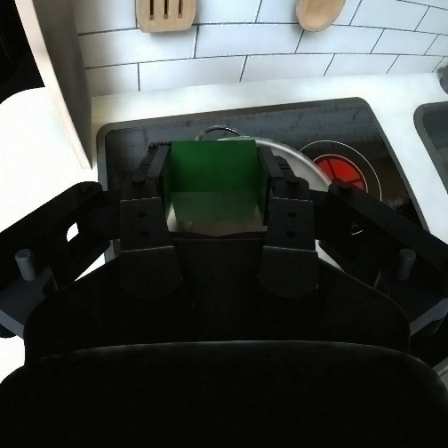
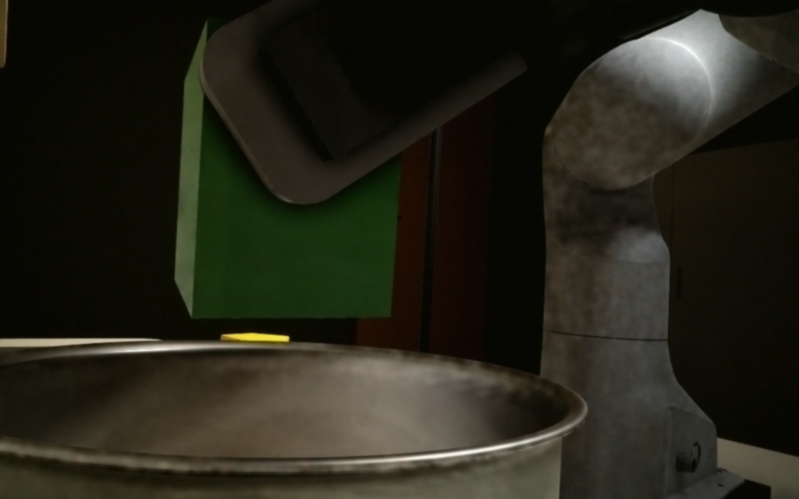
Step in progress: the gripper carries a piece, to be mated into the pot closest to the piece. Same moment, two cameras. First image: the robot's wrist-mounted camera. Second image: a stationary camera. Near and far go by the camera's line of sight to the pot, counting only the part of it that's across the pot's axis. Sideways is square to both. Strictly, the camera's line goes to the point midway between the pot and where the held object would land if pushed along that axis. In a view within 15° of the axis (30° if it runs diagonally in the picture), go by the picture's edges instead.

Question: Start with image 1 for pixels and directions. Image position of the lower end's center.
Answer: (213, 198)
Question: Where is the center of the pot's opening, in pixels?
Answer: (257, 223)
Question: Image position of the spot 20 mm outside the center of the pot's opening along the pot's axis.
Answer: (266, 212)
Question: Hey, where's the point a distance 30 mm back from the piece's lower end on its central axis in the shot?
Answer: (214, 171)
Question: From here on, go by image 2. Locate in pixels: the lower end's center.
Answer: (268, 296)
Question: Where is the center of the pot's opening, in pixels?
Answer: (279, 372)
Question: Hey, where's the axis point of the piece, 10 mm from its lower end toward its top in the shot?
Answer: (271, 233)
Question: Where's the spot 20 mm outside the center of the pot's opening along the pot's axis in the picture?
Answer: (286, 275)
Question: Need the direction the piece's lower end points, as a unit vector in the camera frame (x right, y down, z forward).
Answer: [-0.07, 1.00, 0.05]
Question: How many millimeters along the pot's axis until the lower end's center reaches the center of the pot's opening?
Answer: 16.4 mm
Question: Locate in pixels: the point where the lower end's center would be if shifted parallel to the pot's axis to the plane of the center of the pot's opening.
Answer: (260, 399)
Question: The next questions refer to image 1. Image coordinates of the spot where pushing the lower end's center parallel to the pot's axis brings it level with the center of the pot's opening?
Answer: (209, 208)
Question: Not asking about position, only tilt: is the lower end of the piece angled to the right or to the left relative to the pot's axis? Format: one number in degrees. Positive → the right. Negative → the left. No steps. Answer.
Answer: 6
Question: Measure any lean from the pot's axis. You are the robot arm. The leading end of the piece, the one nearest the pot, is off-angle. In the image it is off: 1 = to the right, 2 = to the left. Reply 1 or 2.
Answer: 1
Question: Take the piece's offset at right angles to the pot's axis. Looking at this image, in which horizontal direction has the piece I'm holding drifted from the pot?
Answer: To the left.
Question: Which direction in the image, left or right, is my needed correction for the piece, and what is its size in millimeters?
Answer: Right, 28.3 mm
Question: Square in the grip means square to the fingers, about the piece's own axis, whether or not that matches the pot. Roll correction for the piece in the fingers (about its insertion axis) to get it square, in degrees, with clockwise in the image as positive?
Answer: 2°
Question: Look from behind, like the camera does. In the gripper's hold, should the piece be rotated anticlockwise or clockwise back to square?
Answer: It should be rotated clockwise by 2 degrees.
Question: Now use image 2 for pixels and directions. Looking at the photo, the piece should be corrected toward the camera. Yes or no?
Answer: No
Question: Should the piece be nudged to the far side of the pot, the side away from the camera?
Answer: Yes
